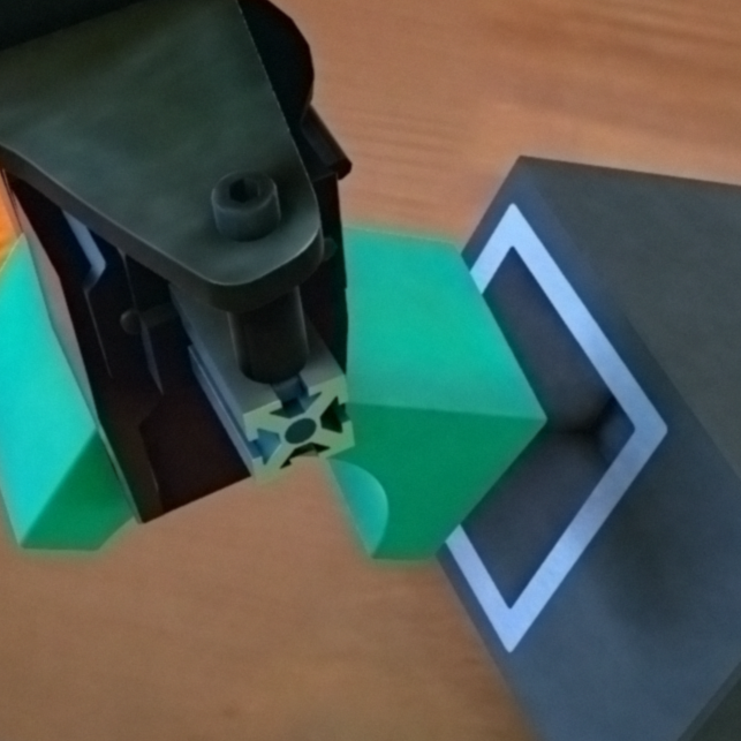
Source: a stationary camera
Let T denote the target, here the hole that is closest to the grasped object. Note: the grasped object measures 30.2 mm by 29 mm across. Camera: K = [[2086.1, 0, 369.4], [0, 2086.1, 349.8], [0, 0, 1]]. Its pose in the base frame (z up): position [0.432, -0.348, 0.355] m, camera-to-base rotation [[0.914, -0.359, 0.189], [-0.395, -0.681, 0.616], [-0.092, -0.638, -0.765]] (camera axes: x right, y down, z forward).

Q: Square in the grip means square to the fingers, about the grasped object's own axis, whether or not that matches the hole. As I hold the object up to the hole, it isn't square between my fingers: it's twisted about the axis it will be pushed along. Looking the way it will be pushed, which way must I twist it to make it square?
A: Counterclockwise
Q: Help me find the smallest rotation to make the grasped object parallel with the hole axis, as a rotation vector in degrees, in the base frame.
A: [0, -3, 0]
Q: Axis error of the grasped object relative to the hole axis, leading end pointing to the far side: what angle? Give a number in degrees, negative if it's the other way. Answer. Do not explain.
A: 2
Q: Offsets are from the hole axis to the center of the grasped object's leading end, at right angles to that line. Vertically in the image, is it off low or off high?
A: High
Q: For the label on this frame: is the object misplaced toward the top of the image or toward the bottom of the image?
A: Top
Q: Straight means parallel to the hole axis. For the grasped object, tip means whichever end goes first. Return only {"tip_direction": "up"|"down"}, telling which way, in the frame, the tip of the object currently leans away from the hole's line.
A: {"tip_direction": "down"}
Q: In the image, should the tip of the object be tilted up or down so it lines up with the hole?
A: up
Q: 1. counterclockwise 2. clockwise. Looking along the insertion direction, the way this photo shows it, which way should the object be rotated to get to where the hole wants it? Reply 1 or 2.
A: 1
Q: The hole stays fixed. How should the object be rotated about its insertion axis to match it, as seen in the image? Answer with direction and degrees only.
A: counterclockwise 5 degrees
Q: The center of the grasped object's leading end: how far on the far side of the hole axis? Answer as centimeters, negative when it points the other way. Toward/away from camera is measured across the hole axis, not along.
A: -0.55
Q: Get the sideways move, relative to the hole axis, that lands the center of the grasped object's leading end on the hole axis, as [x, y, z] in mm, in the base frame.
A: [-3.2, 2.1, -4.9]
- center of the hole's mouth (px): (511, 426)
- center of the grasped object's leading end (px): (443, 401)
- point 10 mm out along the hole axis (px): (453, 424)
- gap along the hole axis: 1.60 cm
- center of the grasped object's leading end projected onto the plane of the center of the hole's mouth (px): (538, 406)
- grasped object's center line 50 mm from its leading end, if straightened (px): (101, 385)
